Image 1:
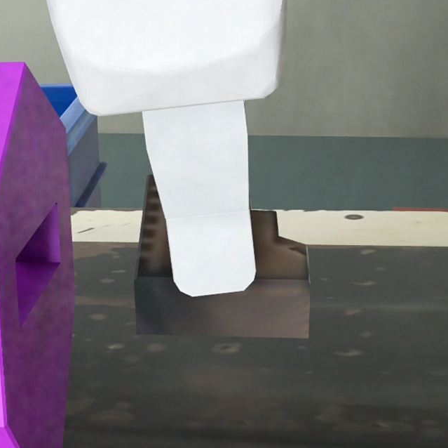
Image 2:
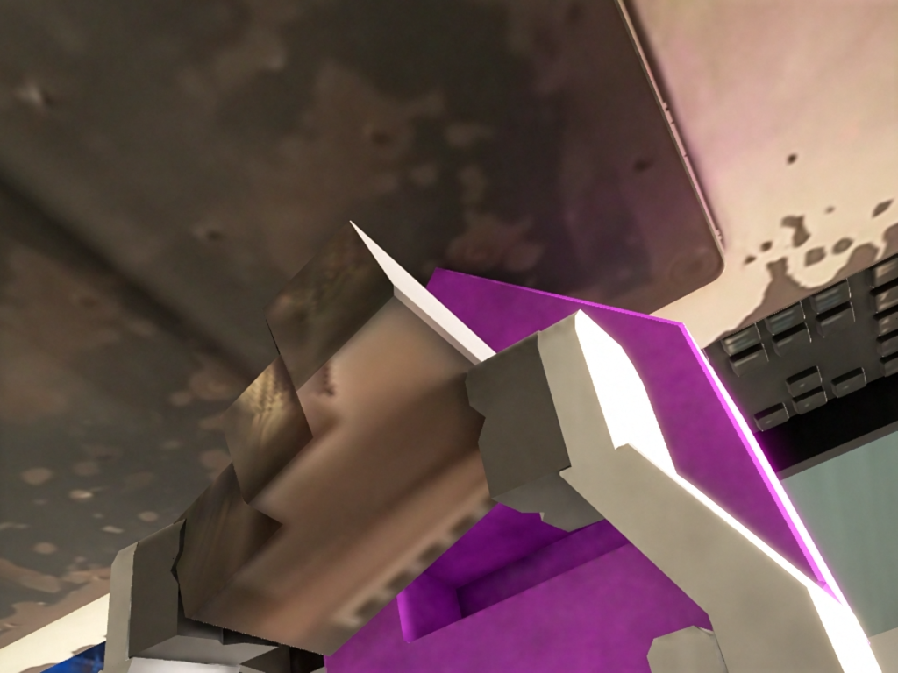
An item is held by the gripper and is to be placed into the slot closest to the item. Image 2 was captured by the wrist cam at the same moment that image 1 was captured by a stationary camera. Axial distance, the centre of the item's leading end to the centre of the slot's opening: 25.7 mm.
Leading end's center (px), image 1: [141, 249]
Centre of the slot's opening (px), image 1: [39, 260]
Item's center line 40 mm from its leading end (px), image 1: [303, 250]
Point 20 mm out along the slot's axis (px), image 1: [118, 261]
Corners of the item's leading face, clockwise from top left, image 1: [146, 172], [149, 224], [136, 334], [133, 278]
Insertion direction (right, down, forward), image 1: [-0.99, 0.00, 0.14]
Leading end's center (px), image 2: [426, 513]
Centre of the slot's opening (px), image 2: [512, 544]
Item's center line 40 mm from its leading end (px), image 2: [221, 405]
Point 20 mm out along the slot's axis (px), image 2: [453, 506]
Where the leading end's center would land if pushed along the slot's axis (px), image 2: [506, 561]
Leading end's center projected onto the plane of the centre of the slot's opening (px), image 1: [40, 249]
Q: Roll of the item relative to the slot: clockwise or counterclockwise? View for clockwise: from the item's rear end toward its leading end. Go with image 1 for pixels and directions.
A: Counterclockwise
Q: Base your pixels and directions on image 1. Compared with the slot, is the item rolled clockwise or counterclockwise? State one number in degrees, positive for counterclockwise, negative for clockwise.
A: +16
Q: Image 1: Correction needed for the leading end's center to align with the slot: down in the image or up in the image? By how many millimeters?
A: Down, 2.9 mm
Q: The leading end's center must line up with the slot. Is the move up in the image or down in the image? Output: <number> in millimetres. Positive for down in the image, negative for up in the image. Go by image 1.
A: +2.9
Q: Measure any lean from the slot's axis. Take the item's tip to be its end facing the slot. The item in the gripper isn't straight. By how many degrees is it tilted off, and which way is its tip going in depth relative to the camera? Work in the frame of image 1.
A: 3°, tip toward the camera
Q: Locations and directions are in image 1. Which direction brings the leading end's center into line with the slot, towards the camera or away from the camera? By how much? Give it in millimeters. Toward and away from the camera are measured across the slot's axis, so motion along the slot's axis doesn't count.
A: Towards, 1.2 mm
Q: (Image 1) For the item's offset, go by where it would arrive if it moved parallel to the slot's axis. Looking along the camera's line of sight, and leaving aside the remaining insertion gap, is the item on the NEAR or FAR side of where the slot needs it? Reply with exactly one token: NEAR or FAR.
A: FAR
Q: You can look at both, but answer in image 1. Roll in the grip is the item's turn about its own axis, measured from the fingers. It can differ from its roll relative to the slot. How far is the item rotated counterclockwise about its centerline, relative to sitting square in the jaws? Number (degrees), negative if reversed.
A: +21
